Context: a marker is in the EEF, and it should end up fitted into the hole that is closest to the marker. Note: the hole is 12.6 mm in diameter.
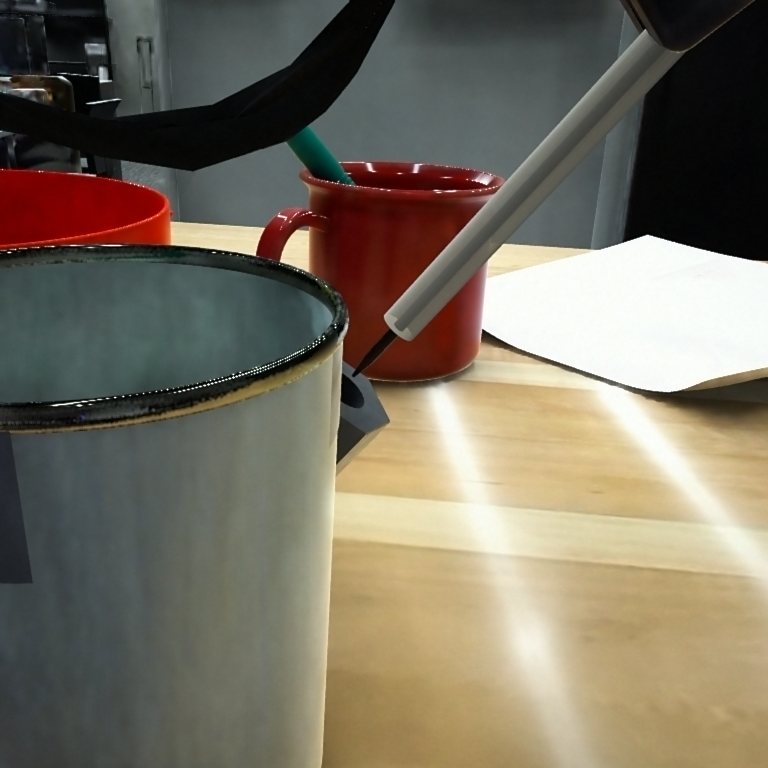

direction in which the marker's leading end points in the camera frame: [-0.64, 0.66, 0.39]
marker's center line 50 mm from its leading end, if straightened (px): [506, 210]
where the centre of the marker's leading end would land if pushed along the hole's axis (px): [338, 392]
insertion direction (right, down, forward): [-0.63, 0.67, 0.39]
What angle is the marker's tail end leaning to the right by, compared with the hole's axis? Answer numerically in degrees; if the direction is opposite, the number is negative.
0
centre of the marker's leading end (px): [352, 376]
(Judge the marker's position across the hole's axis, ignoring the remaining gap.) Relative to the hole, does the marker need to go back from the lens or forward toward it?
Back from the lens, 3.7 mm.
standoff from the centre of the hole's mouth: 5.5 mm
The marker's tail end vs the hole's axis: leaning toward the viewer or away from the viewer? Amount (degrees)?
0°
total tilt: 0°
